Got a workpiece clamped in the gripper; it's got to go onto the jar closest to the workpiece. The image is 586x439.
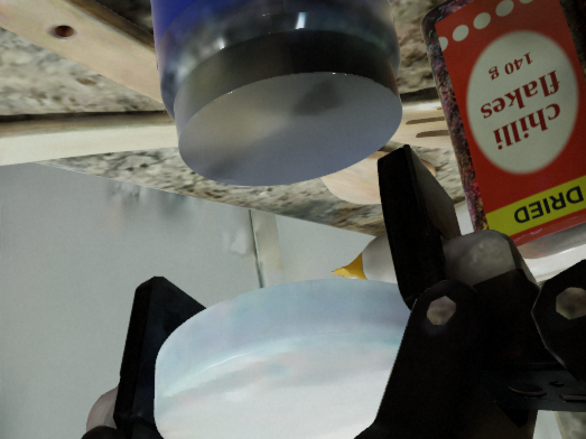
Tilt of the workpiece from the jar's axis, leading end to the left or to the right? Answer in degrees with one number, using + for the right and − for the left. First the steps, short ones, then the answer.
Leading end at (312, 364)
10 mm back along its center line: (318, 409)
If it were straight, that would be at (321, 413)
The difference has a component of 2.3 px to the left
At about 4.87 px/mm, that's 2.3 / 4.87 = 0.5 mm
Its rear end leans asin(0.5 / 10) = 3° that way, so its leading end points to the right
Final answer: 3
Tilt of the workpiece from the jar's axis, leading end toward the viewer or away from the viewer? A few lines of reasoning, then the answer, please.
If it were straight, the workpiece would be seen about 83° from end-on
It's seen about 64° from end-on
Its rear end leans 83 - 64 = 19° toward the viewer, so its leading end points away from the viewer
Final answer: away
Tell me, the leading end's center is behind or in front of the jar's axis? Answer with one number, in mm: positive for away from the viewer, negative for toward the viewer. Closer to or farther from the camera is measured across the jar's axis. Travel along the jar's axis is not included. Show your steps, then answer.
Leading end at (312, 364), jar at (291, 139)
Gap along the axis ≈ 58.1 mm
Pushed straight on, it lands at (271, 126)
Its miss has a component of 16.0 px toward the viewer
Scale that way ≈ 1.88 px/mm
Offset = 16.0 / 1.88 = 8.5 mm
Final answer: -8.5
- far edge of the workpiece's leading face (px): (322, 422)
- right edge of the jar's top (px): (404, 119)
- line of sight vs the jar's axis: 63°
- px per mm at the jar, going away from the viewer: 1.8
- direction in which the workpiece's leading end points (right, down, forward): [-0.08, -0.77, 0.64]
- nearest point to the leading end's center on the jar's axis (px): (333, 366)
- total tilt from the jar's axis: 19°
